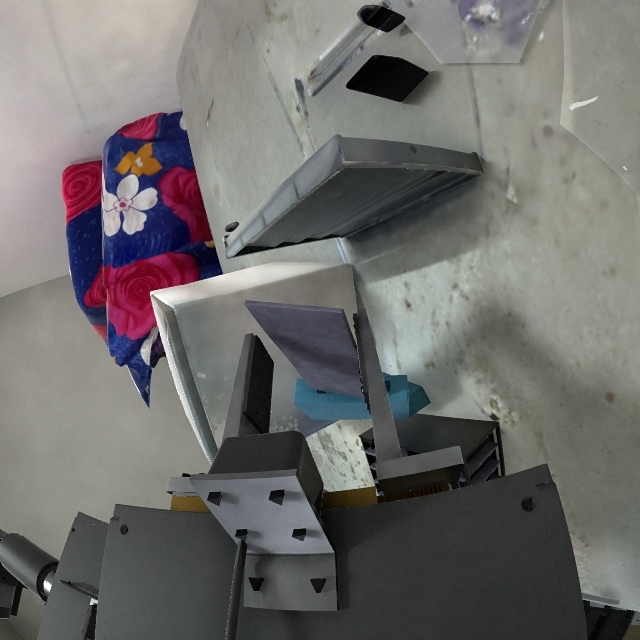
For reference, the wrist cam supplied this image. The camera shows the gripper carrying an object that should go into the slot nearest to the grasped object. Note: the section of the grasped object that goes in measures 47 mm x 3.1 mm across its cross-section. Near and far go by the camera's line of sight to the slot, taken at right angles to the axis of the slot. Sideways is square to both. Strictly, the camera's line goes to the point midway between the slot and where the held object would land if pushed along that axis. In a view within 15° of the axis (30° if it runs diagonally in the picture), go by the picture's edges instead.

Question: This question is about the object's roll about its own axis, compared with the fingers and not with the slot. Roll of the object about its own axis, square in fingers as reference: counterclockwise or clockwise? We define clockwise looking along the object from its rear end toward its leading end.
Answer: Clockwise

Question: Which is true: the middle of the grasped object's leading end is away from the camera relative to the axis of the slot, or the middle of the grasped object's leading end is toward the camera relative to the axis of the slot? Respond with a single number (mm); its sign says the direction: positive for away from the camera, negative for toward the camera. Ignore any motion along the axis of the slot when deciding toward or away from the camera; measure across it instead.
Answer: -0.1

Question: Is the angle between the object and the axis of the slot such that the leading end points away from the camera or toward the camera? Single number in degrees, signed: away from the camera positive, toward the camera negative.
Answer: -1

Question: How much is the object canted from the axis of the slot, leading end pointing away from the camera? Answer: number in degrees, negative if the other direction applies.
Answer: -1

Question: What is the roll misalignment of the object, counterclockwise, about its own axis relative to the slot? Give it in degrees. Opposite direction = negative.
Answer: -11

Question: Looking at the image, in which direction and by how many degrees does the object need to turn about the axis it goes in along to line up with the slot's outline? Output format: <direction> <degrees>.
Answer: counterclockwise 11
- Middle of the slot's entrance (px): (352, 387)
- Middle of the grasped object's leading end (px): (342, 392)
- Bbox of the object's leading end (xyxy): [311, 385, 375, 399]
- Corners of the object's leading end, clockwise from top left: (312, 385), (375, 396), (374, 399), (311, 388)
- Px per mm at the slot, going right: 1.4
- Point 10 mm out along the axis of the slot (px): (350, 382)
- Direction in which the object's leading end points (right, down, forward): [0.26, 0.52, 0.81]
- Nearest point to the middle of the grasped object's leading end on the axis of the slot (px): (352, 386)
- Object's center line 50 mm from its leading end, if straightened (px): (324, 364)
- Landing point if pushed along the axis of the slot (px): (342, 393)
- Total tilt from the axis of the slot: 1°
